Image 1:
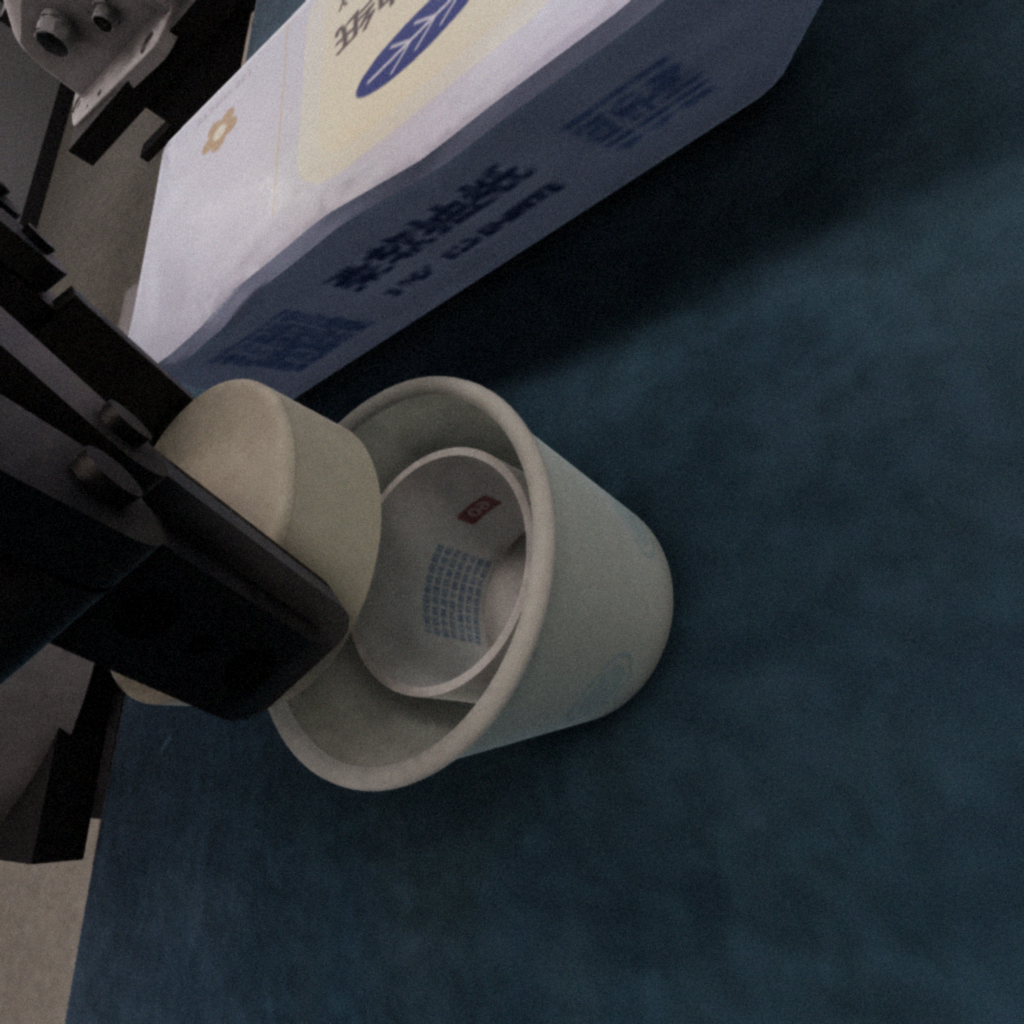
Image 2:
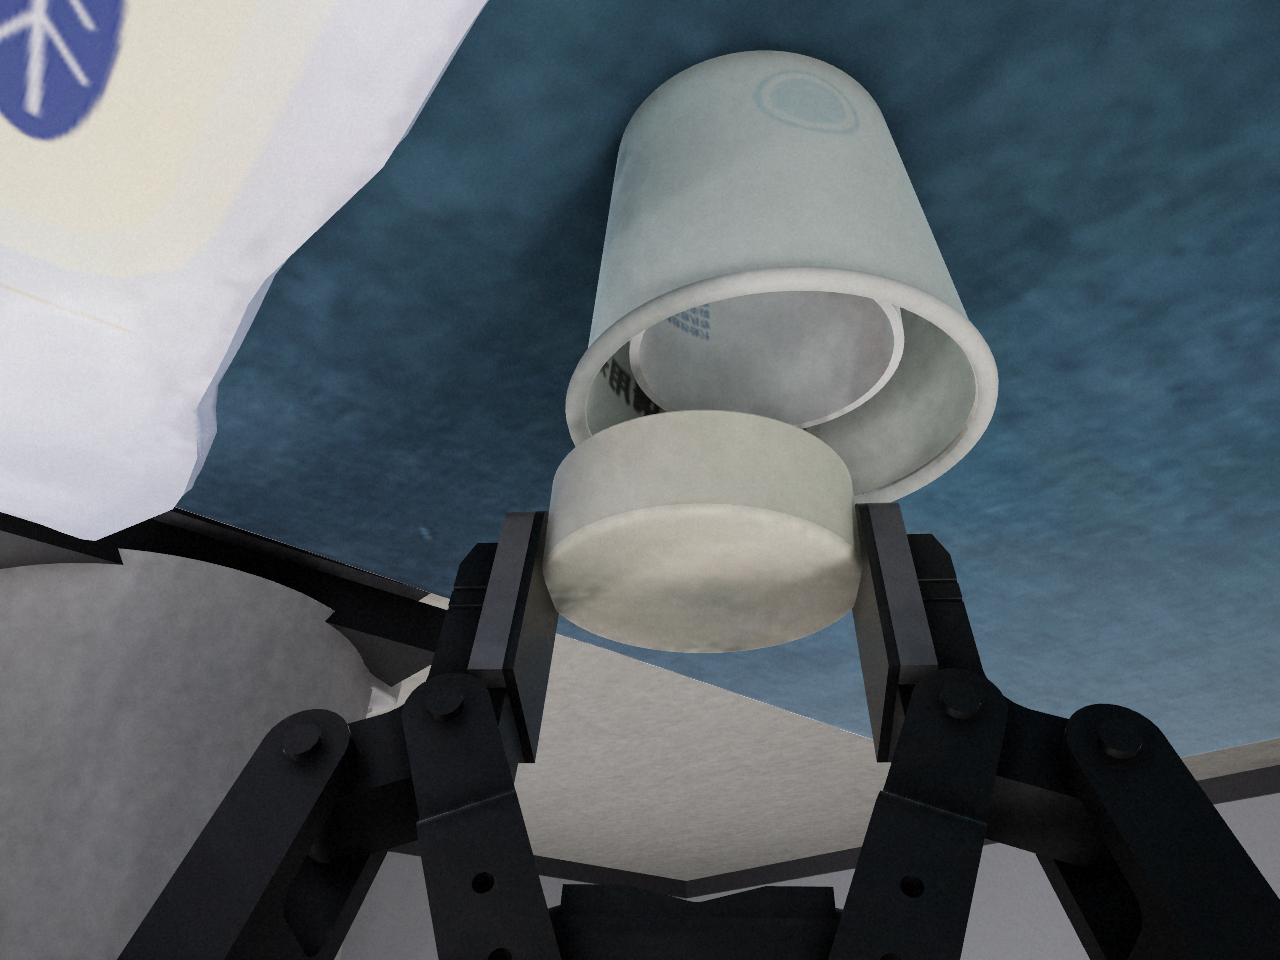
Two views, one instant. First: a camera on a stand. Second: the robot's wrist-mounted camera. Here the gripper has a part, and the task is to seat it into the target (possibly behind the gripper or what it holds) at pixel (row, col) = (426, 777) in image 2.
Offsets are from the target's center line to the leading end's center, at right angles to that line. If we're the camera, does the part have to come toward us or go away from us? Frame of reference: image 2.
toward us

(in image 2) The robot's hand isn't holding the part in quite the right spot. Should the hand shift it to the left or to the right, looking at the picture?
It should shift it to the right.

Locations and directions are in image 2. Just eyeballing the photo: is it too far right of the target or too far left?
It's too far left.

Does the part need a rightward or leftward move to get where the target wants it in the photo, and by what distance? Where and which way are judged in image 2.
Rightward, 13.9 mm
